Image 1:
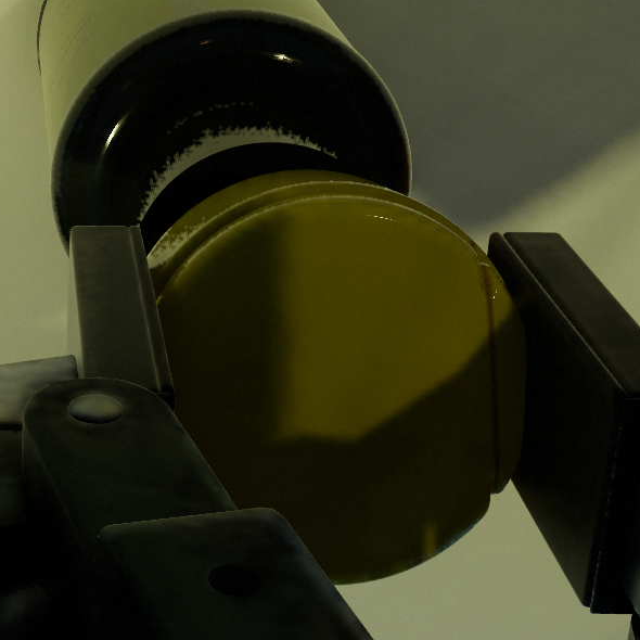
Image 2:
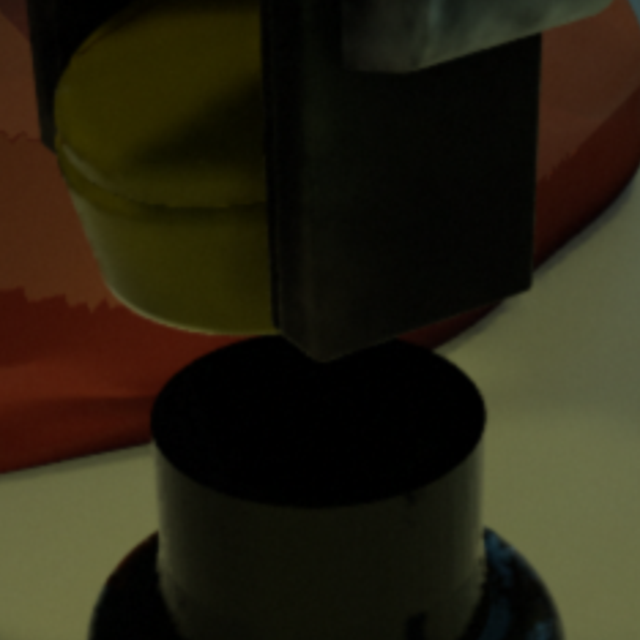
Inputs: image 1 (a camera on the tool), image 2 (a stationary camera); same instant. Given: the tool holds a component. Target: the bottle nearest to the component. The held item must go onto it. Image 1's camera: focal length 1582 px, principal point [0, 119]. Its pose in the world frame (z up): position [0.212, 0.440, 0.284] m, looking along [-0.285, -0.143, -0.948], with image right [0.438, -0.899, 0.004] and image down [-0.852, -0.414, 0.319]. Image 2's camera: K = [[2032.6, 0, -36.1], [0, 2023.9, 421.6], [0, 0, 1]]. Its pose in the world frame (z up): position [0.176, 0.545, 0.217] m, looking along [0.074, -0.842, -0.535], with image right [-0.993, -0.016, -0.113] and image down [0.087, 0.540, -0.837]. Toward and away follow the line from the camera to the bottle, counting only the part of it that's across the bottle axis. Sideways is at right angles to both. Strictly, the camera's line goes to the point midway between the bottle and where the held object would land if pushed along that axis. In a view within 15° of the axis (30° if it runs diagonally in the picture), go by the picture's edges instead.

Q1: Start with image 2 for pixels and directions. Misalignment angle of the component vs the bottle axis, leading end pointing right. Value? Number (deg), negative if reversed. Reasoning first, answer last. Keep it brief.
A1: Leading end at [303, 202]
10 mm back along its center line: [280, 110]
If it were straight, that would be at [301, 102]
The difference has a component of 20.7 px left
At about 11.32 px/mm, that's 20.7 / 11.32 = 1.8 mm
Its rear end leans asin(1.8 / 10) = 10° that way, so its leading end points right
Answer: 10
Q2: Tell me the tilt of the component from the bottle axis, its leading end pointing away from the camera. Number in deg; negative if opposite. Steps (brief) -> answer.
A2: If it were straight, the component would be seen about 63° from end-on
It's seen about 58° from end-on
Its rear end leans 63 - 58 = 5° toward the camera, so its leading end points away from the camera
Answer: 5
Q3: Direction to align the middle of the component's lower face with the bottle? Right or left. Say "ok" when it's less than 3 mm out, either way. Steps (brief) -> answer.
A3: Leading end at [303, 202], bottle at [315, 413]
Gap along the axis ≈ 23.2 mm
Pushed straight on, it lands at [309, 412]
Its miss has a component of 5.7 px left
Scale that way ≈ 10.32 px/mm
Offset = 5.7 / 10.32 = 0.6 mm
Answer: ok
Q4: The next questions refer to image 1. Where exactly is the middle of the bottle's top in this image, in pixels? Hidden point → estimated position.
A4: [263, 267]
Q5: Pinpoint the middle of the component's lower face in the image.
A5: [302, 352]
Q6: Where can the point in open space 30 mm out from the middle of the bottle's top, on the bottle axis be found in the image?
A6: [310, 385]
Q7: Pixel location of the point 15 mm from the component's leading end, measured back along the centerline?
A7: [333, 391]
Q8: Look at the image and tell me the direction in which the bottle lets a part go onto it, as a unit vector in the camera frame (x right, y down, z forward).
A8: [0.00, -0.32, 0.95]
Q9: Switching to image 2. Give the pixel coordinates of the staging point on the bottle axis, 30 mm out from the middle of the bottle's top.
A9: [308, 135]
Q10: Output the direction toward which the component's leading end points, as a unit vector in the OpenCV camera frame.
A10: [0.30, 0.76, 0.58]
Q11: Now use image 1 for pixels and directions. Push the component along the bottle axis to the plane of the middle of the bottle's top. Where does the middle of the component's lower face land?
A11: [266, 264]
